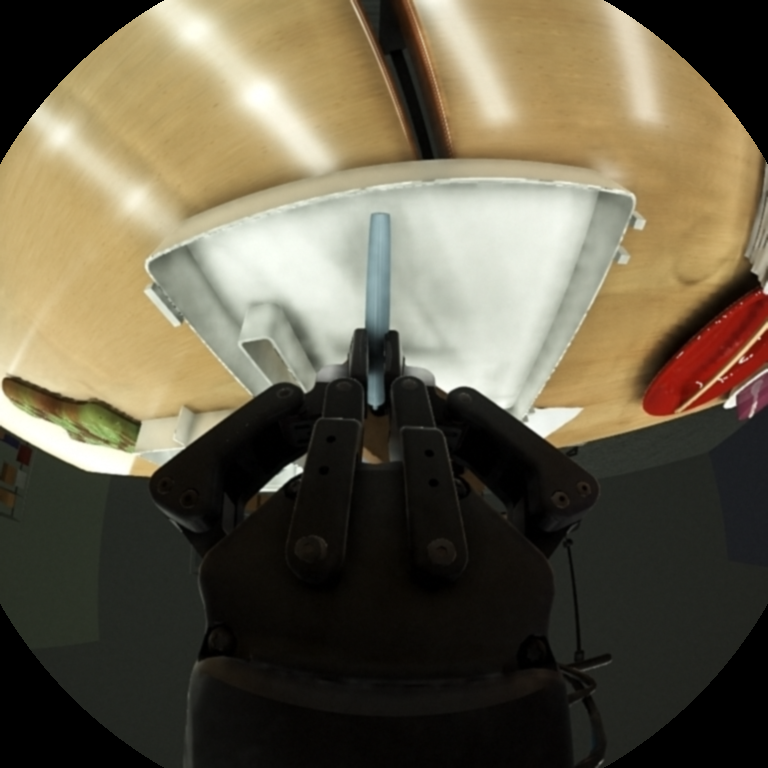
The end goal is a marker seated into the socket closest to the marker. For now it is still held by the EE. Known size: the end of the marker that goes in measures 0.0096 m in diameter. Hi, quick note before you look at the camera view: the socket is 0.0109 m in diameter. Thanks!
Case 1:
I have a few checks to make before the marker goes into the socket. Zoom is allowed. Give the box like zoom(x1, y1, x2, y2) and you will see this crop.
zoom(340, 350, 440, 450)
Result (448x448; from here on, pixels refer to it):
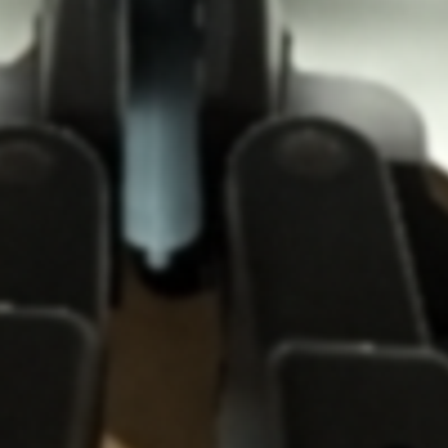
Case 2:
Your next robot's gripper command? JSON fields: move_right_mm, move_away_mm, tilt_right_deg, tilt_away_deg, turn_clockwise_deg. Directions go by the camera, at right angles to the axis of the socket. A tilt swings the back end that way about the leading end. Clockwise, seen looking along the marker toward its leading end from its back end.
{"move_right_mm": 2.2, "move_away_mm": 1.5, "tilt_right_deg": -2, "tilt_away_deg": -22, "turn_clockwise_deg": 0}
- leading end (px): (158, 265)
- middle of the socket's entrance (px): (177, 258)
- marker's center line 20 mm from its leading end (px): (161, 131)
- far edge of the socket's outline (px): (176, 218)
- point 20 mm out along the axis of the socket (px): (177, 176)
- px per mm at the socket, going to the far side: 7.3
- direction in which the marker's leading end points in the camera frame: [-0.04, 0.80, 0.60]
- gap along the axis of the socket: 1 mm
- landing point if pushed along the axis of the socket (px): (158, 269)
